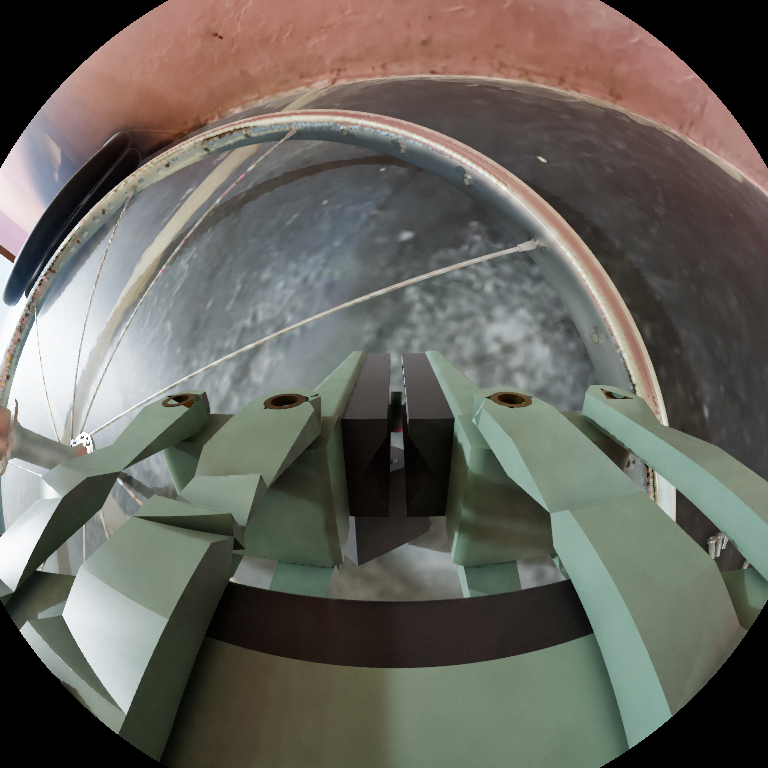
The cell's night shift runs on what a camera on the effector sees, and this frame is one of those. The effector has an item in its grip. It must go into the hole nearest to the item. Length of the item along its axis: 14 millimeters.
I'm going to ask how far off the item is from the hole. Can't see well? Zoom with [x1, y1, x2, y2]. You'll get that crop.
[330, 360, 450, 480]
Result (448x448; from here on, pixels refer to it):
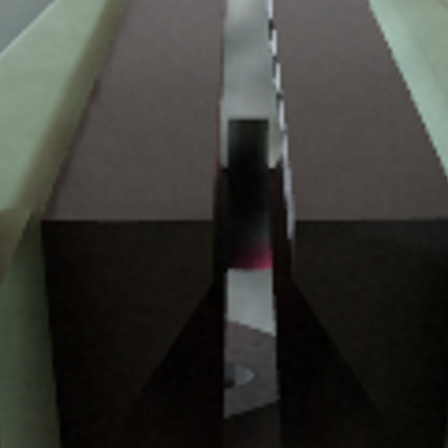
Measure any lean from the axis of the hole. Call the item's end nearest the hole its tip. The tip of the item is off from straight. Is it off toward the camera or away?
toward
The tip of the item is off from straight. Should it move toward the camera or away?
away
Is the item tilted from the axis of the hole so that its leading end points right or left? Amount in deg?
1.0 degrees left
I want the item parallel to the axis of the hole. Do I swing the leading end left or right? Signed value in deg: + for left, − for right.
-1.0
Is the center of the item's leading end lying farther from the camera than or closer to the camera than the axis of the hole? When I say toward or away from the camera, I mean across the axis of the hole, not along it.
farther
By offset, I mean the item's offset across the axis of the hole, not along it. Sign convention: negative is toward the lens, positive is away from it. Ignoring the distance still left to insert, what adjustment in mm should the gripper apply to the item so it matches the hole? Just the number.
-6.7
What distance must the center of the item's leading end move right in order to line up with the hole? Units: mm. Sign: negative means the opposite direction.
-3.3
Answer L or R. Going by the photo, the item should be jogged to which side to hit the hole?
L
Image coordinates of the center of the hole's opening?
[211, 375]
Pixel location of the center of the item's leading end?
[247, 269]
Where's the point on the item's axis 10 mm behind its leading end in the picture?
[247, 157]
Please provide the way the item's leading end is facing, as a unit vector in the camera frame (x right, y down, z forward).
[0.00, 1.00, -0.02]
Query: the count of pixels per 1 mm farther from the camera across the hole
4.0
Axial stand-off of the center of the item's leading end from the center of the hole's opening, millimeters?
7.7 mm
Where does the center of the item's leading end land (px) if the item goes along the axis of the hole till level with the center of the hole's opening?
[247, 350]
